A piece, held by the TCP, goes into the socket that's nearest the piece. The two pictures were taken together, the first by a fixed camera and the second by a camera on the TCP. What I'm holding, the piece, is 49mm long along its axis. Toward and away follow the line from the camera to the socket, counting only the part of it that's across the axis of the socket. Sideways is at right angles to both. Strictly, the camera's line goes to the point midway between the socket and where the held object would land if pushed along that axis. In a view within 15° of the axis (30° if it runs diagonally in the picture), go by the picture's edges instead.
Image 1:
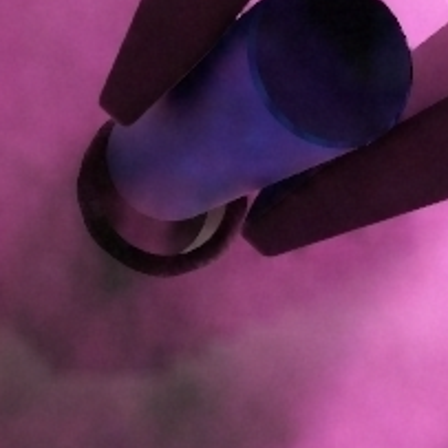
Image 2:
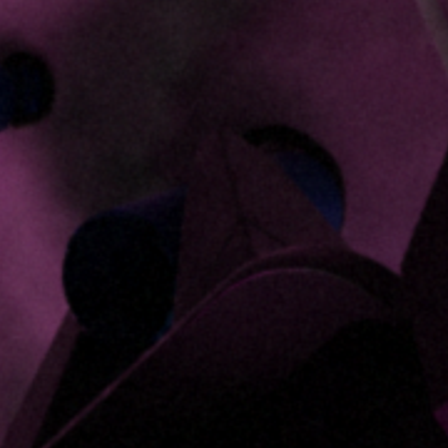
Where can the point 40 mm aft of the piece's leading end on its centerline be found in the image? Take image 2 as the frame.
(159, 263)
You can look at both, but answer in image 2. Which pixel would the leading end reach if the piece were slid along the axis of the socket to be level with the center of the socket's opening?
(301, 201)
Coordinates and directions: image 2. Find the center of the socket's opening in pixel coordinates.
(279, 198)
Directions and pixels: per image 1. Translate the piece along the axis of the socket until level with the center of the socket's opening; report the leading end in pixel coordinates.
(164, 161)
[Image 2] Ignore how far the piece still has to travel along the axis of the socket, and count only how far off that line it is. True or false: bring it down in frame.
False
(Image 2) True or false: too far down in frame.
True
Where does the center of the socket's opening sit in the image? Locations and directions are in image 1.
(166, 188)
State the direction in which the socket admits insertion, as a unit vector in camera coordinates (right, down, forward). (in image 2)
[0.41, 0.01, 0.91]
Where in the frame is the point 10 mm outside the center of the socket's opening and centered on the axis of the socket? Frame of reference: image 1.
(192, 174)
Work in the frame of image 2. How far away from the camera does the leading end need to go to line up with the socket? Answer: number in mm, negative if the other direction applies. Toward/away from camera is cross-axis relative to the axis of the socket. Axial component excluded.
3.0
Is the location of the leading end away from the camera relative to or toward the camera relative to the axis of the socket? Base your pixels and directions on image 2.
toward
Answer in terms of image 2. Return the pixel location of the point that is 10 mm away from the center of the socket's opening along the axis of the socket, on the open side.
(251, 212)
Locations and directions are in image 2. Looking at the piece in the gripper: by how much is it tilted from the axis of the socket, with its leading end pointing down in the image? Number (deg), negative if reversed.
1.7
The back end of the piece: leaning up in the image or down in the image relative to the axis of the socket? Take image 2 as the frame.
up
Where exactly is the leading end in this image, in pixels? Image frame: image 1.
(169, 158)
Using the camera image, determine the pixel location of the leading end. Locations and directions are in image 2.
(296, 204)
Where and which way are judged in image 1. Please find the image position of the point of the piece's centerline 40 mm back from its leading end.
(293, 84)
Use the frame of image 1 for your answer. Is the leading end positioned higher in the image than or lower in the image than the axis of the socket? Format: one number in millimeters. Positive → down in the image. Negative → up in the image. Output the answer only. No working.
-3.1
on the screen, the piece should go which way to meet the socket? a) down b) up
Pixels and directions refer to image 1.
a
